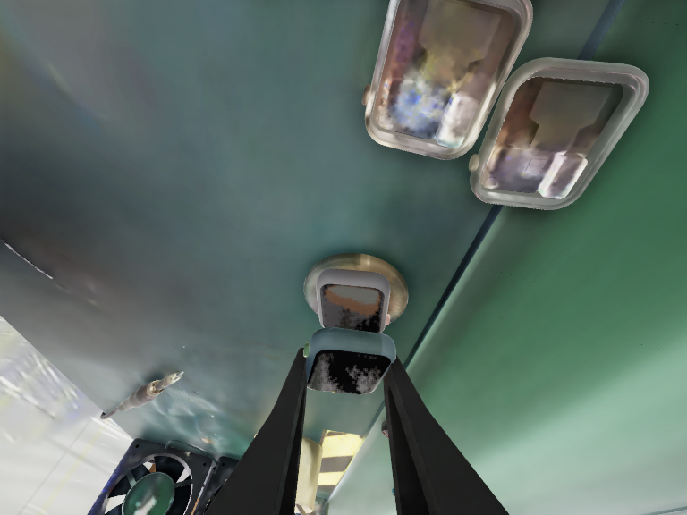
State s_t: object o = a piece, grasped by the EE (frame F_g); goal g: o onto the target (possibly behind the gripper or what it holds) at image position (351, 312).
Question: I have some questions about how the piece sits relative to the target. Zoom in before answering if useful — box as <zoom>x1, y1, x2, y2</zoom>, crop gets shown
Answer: <zoom>220, 230, 410, 420</zoom>
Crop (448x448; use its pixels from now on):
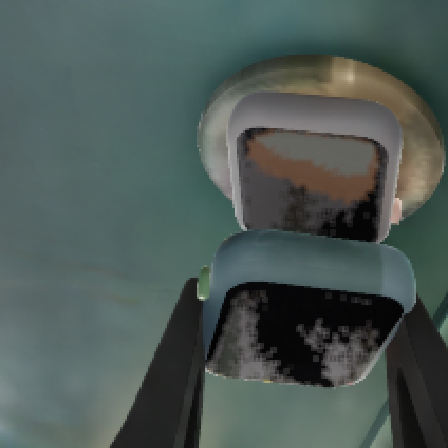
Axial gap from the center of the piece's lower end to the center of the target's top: 22.2 mm
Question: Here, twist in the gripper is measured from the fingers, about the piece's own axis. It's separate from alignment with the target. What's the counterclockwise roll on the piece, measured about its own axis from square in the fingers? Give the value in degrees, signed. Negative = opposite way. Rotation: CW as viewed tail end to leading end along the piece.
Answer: -10
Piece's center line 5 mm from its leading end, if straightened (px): (294, 319)
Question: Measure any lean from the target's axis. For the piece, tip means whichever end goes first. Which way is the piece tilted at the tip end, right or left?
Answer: Left
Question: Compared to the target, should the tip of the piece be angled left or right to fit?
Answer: Right.
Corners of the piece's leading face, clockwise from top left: (222, 221), (424, 247), (357, 354), (192, 336)
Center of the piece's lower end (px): (298, 296)
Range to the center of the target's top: 14.7 cm
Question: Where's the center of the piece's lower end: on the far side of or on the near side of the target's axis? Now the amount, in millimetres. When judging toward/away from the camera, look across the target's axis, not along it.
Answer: Far side, 3.8 mm
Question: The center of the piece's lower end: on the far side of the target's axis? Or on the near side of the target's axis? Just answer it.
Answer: Far side
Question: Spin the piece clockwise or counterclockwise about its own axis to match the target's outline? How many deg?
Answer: Counterclockwise, 13°
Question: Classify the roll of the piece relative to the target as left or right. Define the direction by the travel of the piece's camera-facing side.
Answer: Right
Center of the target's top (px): (310, 194)
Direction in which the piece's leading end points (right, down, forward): [0.00, -0.66, 0.75]
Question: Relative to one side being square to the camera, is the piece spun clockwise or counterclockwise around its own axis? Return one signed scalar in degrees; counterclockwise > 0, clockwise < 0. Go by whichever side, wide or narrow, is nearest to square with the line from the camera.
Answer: -13
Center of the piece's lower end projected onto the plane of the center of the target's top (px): (311, 205)
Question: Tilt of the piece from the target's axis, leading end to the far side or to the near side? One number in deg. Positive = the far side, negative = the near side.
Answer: -1
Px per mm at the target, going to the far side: 2.9
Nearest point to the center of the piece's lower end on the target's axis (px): (297, 285)
